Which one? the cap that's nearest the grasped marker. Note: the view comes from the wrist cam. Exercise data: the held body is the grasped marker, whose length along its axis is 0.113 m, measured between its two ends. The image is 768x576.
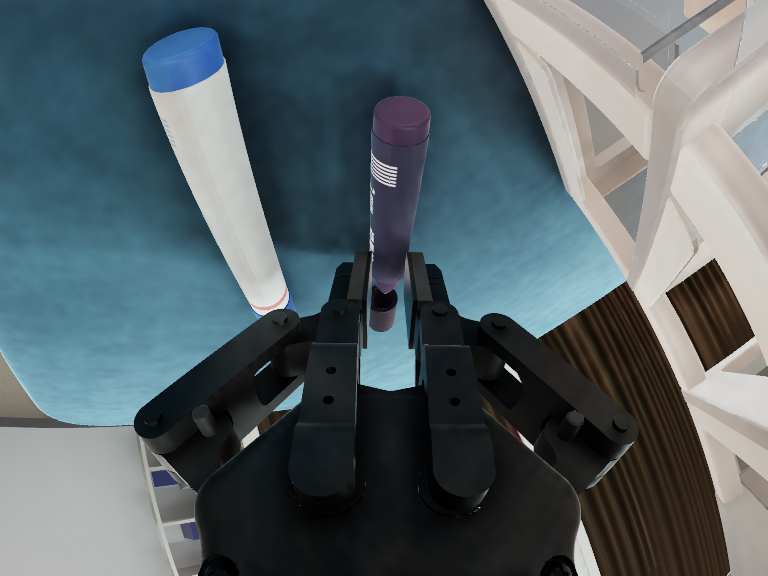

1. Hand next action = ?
It's lined up and straight, so push it straight in.
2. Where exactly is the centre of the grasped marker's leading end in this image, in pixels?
[385, 292]
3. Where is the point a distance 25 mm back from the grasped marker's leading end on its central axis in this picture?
[387, 269]
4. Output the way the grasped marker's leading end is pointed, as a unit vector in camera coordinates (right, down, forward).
[-0.04, 0.45, 0.89]
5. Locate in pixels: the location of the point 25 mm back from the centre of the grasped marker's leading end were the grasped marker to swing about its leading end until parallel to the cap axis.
[386, 268]
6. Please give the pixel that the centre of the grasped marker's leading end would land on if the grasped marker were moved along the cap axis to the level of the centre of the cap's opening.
[384, 298]
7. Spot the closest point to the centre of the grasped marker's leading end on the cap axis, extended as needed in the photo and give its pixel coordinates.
[382, 291]
